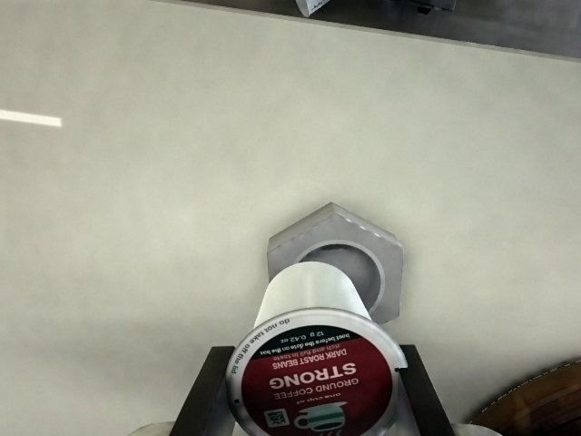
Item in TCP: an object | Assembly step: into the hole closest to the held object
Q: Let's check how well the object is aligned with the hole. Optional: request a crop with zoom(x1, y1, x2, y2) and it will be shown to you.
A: zoom(160, 146, 450, 436)
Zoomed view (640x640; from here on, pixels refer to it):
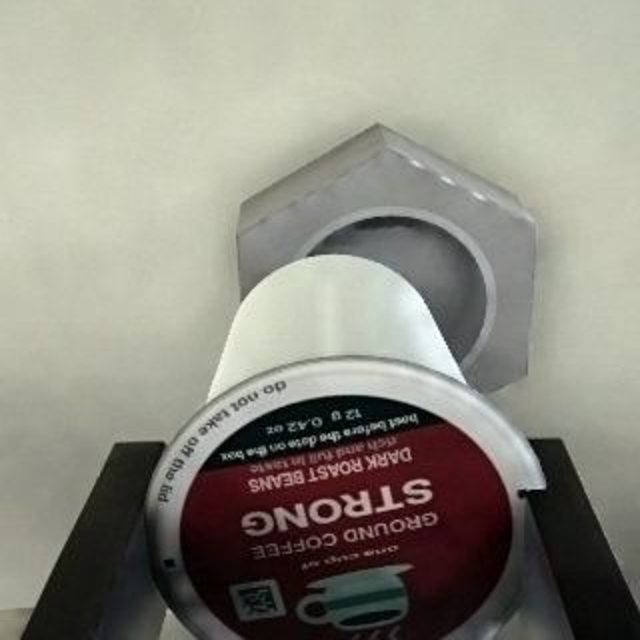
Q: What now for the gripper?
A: Shift the object 11 mm right and 3 mm away from the camera. Then push it straight in.
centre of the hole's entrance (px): (386, 308)
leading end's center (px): (331, 344)
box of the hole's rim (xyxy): [287, 216, 487, 394]
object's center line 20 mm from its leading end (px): (337, 414)
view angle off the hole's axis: 30°
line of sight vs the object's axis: 32°
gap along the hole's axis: 15 mm
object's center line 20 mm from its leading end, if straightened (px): (337, 416)
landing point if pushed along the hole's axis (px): (328, 302)
